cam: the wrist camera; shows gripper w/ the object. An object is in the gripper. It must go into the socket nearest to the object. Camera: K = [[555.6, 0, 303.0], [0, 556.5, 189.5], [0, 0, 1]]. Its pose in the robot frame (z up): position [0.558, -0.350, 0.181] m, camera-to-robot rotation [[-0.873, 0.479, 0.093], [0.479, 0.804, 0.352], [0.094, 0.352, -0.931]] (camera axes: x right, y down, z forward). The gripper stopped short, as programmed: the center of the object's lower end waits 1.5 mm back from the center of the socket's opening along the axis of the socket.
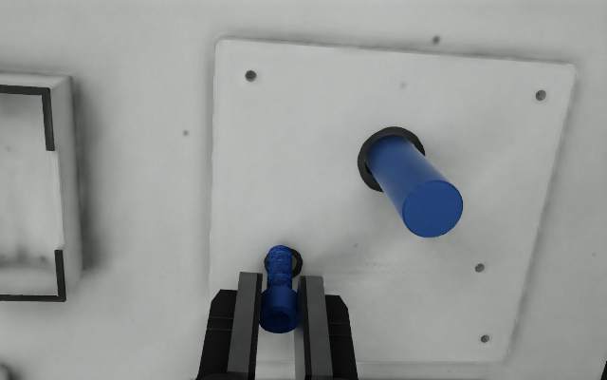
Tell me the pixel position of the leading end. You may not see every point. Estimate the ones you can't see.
(280, 254)

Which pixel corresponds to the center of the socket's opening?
(283, 263)

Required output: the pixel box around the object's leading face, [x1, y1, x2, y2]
[268, 245, 292, 262]

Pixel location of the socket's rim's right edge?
(296, 262)

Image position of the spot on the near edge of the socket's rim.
(282, 251)

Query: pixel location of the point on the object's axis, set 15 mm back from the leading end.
(279, 287)

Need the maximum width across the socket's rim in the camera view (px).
26 px

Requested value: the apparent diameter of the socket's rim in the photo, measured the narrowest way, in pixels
23 px

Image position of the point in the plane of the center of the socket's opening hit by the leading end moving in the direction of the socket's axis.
(279, 252)

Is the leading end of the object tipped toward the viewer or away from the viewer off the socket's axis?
toward

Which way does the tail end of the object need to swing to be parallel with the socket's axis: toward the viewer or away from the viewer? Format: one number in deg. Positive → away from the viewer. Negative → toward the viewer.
-15

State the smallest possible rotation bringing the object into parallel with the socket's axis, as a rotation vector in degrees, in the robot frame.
[12, -11, 0]

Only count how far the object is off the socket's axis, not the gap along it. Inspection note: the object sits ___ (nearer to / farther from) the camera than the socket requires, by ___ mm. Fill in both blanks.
Nearer to, 4.5 mm

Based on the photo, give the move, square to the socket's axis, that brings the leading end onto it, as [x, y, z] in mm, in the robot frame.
[1.1, 4.4, 0.0]

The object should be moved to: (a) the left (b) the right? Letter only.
b

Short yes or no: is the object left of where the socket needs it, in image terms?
Yes

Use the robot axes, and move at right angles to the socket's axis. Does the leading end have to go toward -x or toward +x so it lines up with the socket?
+x

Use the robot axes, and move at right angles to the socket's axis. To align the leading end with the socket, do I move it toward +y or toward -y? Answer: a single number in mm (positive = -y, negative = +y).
-4.4

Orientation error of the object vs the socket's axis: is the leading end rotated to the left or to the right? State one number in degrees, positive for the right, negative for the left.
5

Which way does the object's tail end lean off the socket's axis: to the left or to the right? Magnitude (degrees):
left, 5°
